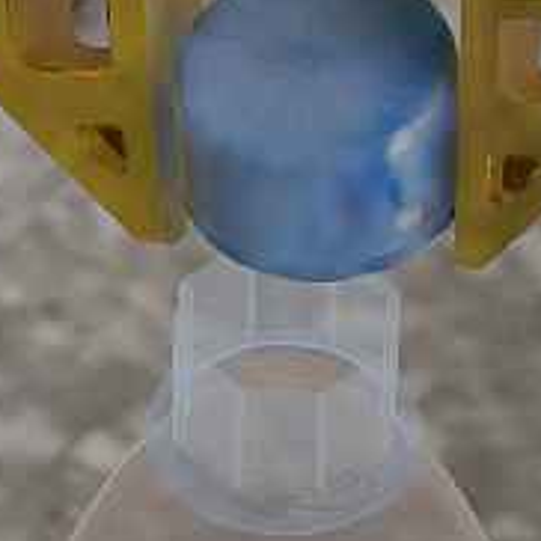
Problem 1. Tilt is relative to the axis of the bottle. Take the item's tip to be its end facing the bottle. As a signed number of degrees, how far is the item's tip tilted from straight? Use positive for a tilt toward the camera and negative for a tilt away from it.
-3.0°
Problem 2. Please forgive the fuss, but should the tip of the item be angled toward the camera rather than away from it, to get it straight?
Yes
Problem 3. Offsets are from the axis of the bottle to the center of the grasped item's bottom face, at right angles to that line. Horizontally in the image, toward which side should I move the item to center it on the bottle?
The left.
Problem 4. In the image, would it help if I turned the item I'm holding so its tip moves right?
No
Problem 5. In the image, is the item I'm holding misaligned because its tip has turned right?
Yes
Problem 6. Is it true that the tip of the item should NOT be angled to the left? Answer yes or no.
no
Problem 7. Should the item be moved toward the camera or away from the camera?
away from the camera
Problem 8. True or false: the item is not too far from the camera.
True
